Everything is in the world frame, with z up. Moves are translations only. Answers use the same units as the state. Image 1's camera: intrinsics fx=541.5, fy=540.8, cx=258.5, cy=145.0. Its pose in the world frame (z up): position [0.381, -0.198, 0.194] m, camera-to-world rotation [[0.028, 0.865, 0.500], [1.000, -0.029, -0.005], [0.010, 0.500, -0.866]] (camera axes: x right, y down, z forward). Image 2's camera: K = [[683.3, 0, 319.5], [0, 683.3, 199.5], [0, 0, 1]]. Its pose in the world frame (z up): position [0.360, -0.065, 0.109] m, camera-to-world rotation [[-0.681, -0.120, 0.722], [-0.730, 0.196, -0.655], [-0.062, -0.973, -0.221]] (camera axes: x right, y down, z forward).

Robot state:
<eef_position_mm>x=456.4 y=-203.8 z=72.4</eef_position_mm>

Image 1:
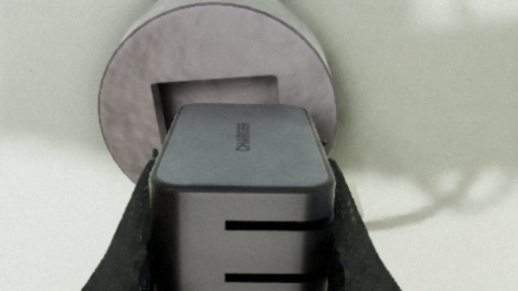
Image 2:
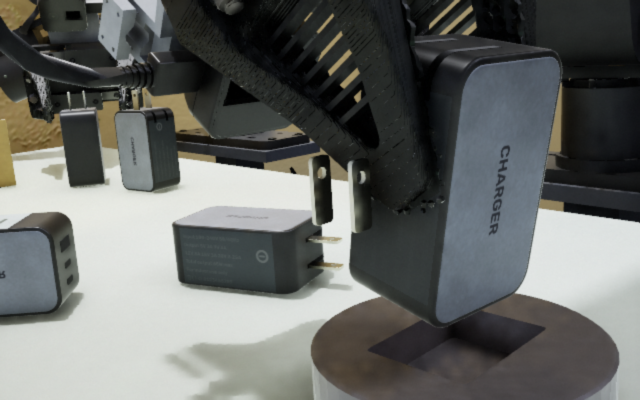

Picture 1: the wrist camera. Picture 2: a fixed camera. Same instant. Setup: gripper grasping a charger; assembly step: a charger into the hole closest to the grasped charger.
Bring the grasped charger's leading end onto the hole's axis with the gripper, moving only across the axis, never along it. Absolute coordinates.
x=456.1 y=-212.7 z=72.4
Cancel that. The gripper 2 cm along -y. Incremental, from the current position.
x=0.0 y=-20.0 z=0.0
